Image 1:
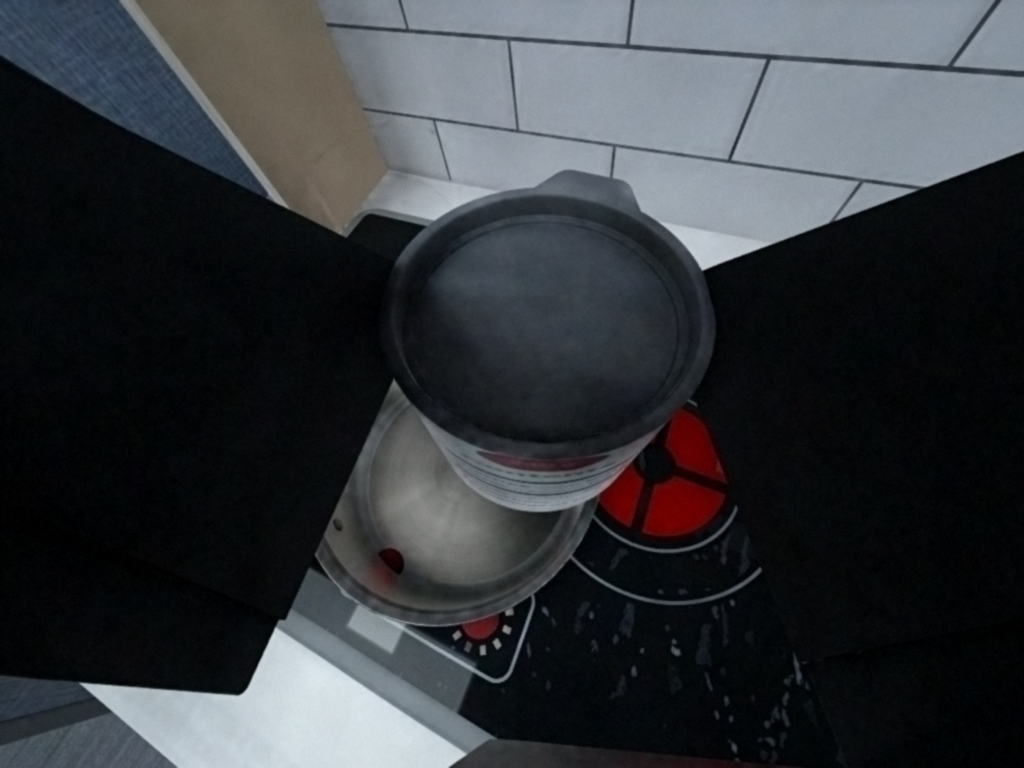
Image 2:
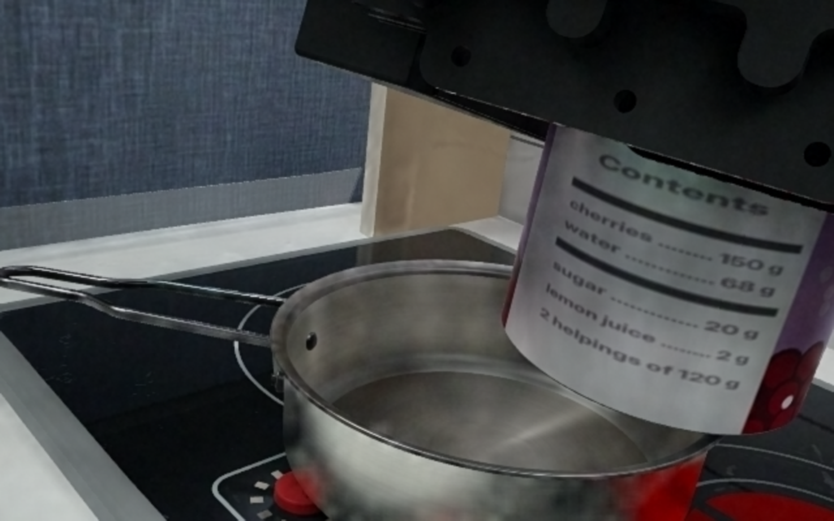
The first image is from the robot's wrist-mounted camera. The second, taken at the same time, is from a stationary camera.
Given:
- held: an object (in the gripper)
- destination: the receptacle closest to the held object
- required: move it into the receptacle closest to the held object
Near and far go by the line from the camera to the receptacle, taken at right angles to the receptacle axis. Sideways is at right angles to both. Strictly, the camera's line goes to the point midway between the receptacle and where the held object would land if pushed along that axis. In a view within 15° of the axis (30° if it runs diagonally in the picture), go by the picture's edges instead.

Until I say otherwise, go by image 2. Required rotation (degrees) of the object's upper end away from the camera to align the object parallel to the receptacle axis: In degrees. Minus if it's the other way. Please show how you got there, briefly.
Lower end at (646, 349)
30 mm back along its center line: (689, 219)
If it were straight, that would be at (676, 216)
The difference has a component of 0.6 px towards the camera
At about 1.33 px/mm, that's 0.6 / 1.33 = 0.5 mm
Its upper end leans asin(0.5 / 30) = 1° that way, so its lower end points away from the camera
Final answer: 1
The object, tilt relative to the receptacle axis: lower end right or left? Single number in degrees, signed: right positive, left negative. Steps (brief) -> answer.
Lower end at (646, 349)
30 mm back along its center line: (689, 219)
If it were straight, that would be at (676, 216)
The difference has a component of 13.0 px right
At about 5.15 px/mm, that's 13.0 / 5.15 = 2.5 mm
Its upper end leans asin(2.5 / 30) = 5° that way, so its lower end points left
Final answer: -5
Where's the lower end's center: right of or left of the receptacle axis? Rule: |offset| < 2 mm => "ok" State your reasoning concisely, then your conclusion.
Lower end at (646, 349), receptacle at (501, 342)
Gap along the axis ≈ 2.8 mm
Pushed straight in, it lands at (643, 360)
Its miss has a component of 143.7 px right
Scale that way ≈ 4.73 px/mm
Offset = 143.7 / 4.73 = 30.4 mm
Final answer: right
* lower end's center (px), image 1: (536, 408)
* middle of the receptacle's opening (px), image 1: (447, 446)
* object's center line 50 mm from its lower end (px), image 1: (542, 311)
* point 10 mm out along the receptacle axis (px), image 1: (438, 435)
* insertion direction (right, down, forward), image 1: [0.12, 0.45, 0.89]
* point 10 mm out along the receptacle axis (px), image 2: (508, 299)
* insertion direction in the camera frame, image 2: [-0.11, 0.93, 0.34]
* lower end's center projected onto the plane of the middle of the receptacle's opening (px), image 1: (537, 411)
